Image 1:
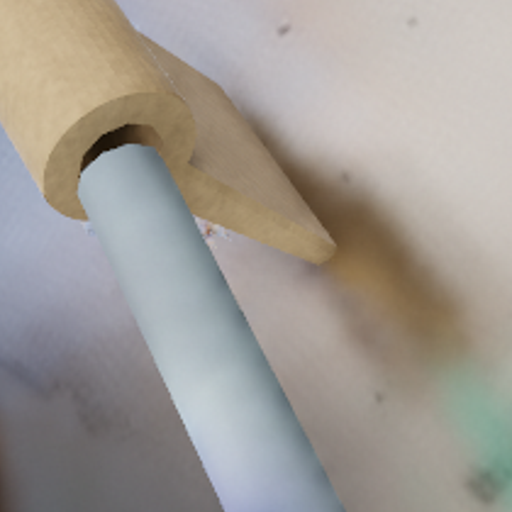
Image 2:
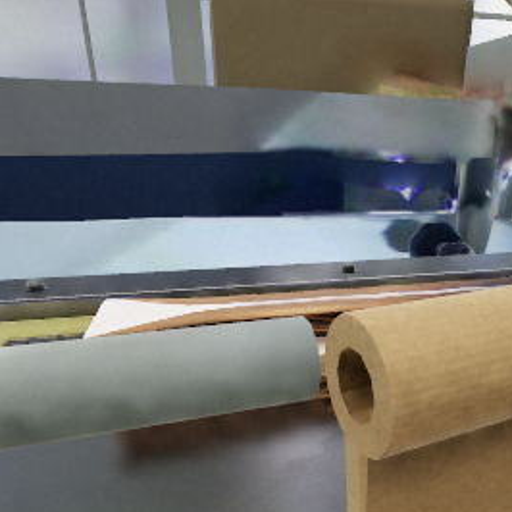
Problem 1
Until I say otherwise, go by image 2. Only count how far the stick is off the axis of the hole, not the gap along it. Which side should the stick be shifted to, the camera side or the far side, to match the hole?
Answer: The far side, 4.9 mm.

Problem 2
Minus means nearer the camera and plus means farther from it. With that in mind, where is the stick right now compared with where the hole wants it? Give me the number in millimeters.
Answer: -4.9 mm

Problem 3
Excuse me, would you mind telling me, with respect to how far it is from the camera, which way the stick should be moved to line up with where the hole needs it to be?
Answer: Farther from the camera

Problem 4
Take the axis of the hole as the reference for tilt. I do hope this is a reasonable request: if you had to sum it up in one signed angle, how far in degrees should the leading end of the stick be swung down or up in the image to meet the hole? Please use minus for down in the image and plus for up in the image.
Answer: +4°

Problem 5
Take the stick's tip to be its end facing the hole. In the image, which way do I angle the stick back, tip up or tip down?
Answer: Tip up

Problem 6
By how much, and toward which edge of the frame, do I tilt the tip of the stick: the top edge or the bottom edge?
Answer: 4° toward the top edge

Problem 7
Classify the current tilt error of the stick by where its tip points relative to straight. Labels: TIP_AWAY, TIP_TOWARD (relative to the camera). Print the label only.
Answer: TIP_TOWARD

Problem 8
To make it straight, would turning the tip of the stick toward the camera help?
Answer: No

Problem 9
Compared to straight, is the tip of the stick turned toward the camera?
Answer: Yes

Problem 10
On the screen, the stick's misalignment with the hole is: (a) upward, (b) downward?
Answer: (a) upward

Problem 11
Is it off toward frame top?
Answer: Yes

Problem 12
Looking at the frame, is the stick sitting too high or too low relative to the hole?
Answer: Too high
